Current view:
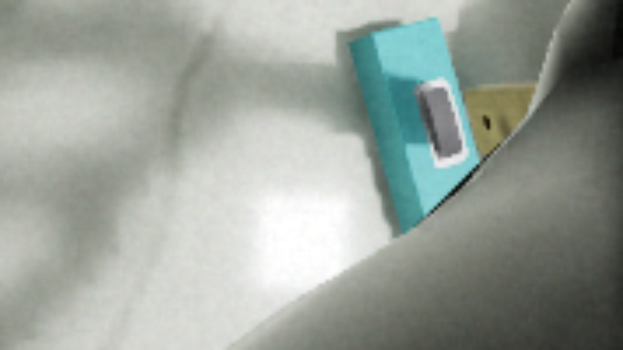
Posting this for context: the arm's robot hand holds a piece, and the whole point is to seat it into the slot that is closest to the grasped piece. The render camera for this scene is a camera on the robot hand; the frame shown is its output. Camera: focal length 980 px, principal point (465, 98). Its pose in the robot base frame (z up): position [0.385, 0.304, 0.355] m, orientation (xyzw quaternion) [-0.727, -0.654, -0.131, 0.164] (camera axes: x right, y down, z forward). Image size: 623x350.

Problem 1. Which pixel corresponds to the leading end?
(479, 118)

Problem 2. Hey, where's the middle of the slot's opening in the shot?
(442, 122)

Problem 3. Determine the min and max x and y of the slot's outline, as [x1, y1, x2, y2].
[419, 86, 462, 159]

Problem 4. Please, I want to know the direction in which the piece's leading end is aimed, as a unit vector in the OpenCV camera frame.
[-0.40, 0.01, 0.92]

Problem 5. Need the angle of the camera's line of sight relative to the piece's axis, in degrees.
25°

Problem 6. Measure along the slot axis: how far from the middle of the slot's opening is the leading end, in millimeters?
Can't tell exactly from this far: probably 7 to 43 mm. A closer look would settle it.

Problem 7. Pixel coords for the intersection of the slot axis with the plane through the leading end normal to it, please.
(475, 119)

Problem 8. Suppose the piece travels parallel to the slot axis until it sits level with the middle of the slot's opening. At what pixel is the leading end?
(446, 122)

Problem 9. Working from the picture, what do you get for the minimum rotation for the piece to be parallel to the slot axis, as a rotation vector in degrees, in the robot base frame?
[0, -3, 0]

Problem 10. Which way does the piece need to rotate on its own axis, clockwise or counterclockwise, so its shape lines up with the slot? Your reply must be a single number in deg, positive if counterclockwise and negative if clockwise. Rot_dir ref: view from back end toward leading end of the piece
0

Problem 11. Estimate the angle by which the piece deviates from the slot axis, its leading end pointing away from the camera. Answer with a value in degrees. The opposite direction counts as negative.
0

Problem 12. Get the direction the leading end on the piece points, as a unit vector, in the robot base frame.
[-0.06, 0.01, -1.00]

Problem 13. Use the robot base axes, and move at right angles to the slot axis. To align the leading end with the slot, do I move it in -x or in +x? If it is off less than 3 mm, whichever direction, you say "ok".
ok

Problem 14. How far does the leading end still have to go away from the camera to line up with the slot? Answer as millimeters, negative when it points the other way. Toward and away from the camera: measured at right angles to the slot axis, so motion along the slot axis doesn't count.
-1.5
